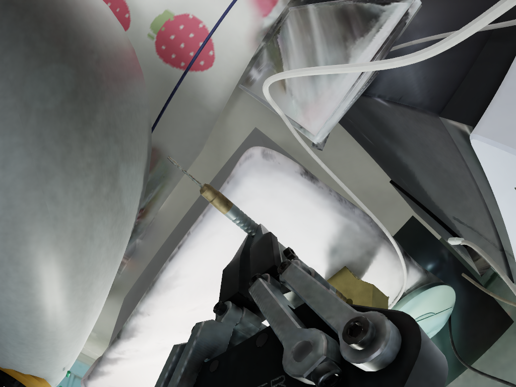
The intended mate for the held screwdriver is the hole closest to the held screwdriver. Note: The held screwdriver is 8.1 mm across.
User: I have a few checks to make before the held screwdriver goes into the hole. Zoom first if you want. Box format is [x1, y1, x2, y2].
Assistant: [300, 240, 400, 340]
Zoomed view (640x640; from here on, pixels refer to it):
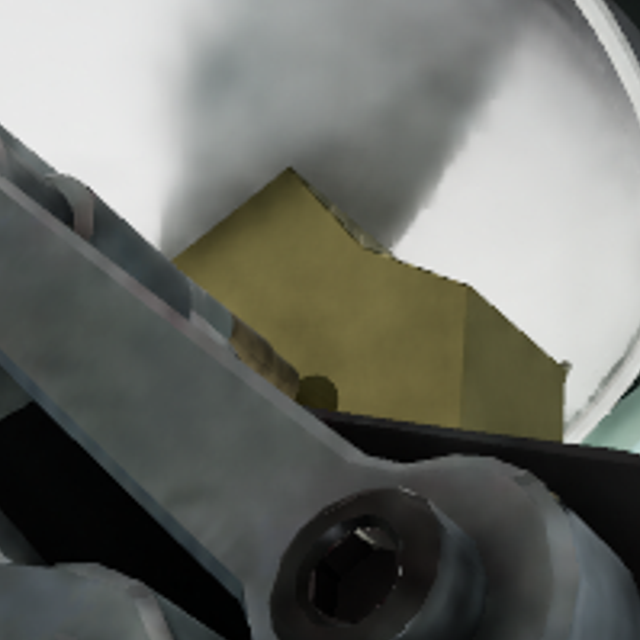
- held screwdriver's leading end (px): [279, 392]
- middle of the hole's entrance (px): [306, 408]
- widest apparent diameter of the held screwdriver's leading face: 58 px
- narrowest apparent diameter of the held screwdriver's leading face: 43 px
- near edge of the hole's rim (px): [330, 424]
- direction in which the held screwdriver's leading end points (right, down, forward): [0.69, 0.63, 0.36]
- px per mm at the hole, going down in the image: 7.8
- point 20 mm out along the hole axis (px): [223, 351]
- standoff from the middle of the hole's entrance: 10.5 mm
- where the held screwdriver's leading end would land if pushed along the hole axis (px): [321, 421]
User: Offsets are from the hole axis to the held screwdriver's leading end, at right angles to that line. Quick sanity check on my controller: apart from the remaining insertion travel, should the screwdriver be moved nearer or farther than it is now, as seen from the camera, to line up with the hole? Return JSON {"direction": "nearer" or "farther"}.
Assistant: {"direction": "farther"}
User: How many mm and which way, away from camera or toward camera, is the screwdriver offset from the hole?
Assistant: 3.3 mm toward the camera.
